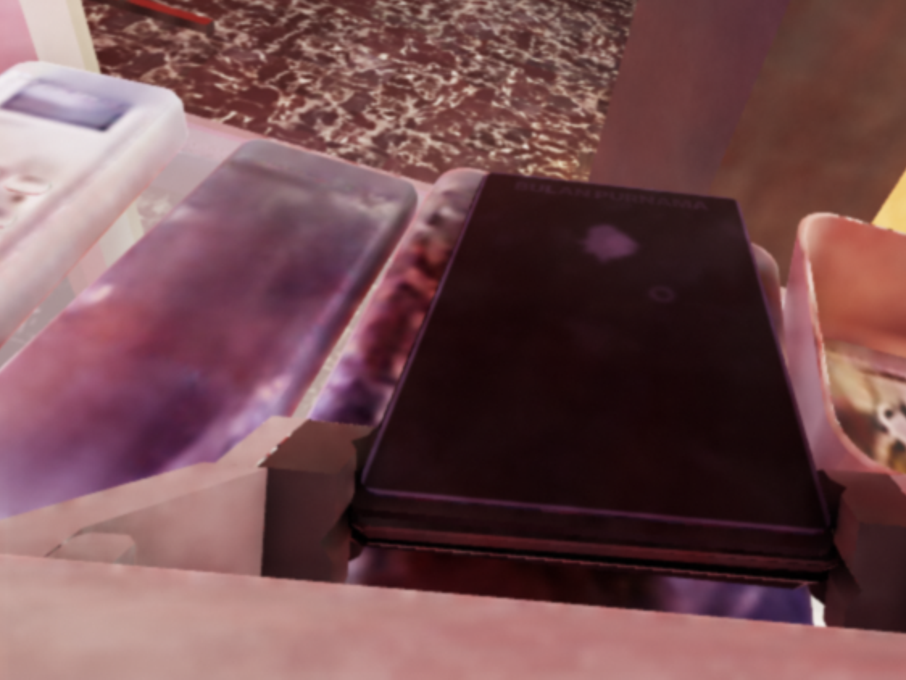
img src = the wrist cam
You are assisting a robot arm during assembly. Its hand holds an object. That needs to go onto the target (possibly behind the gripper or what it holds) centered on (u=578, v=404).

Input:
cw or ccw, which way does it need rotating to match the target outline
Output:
cw

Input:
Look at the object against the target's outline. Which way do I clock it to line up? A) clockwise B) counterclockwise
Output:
A

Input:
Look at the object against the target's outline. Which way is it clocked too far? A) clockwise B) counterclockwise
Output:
B

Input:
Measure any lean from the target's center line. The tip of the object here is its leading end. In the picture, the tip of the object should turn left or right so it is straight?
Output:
left

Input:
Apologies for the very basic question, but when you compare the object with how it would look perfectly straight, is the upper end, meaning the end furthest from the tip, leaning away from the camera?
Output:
Yes

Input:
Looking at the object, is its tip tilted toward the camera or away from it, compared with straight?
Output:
toward

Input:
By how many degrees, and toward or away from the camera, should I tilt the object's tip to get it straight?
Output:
9 degrees, away from the camera.
